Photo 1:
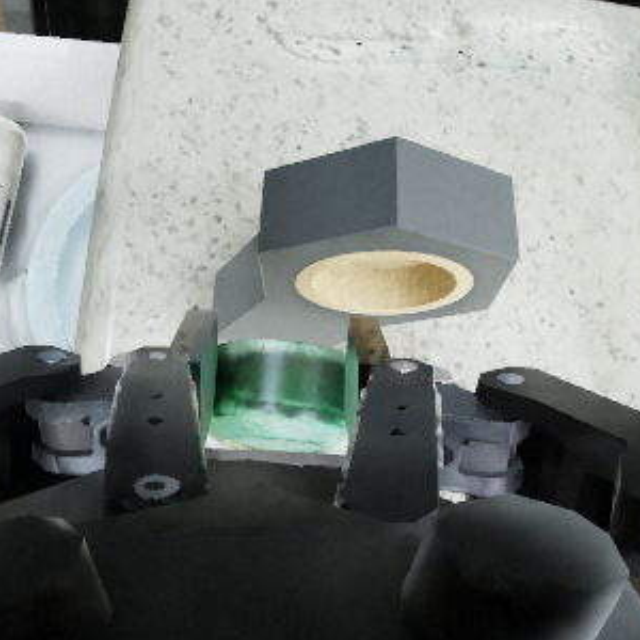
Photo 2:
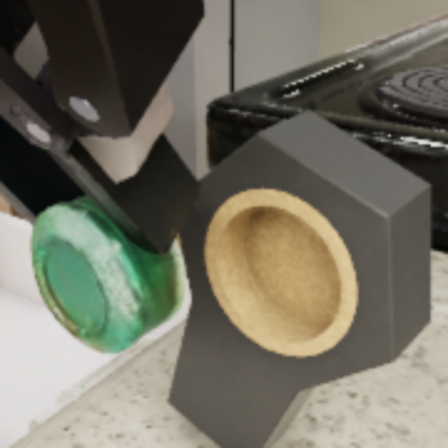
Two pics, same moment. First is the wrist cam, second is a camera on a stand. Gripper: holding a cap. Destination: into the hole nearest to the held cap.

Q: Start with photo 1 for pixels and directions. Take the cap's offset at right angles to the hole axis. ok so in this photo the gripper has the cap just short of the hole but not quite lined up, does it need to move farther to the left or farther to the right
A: farther to the right
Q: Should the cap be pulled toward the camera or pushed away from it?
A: pushed
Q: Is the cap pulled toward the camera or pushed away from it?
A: pulled
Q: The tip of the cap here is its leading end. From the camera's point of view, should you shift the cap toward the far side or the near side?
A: The far side
